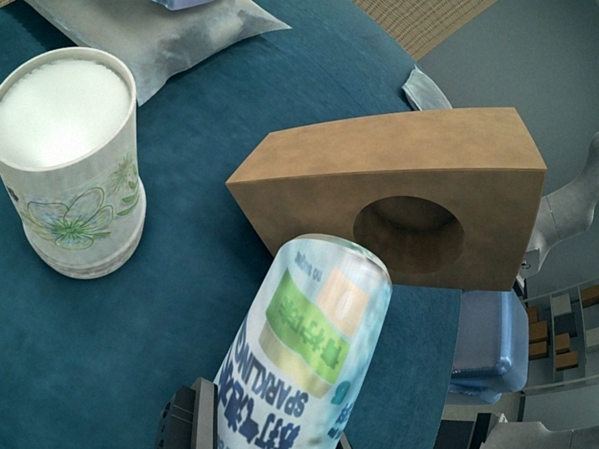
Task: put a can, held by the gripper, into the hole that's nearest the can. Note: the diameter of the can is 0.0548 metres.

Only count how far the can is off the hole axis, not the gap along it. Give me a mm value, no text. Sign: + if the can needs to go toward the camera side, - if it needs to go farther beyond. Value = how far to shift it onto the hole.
6.9
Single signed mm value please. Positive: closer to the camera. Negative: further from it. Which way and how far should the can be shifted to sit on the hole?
6.9
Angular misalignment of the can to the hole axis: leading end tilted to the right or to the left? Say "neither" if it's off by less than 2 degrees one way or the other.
neither
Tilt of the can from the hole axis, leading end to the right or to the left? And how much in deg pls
1 degree right
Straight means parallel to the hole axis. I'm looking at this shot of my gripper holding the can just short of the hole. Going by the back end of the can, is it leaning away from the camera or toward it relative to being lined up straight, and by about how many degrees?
Away from the camera, 7°
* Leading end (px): [338, 263]
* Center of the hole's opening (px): [408, 240]
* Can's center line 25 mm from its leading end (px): [319, 312]
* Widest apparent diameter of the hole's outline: 113 px
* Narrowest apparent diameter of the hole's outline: 76 px
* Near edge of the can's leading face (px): [339, 236]
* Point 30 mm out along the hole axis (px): [397, 295]
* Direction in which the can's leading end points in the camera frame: [0.39, -0.79, 0.48]
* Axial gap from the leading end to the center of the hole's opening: 18.7 mm
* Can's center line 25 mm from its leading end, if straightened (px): [320, 310]
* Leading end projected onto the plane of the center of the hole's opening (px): [349, 233]
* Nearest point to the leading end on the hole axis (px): [402, 272]
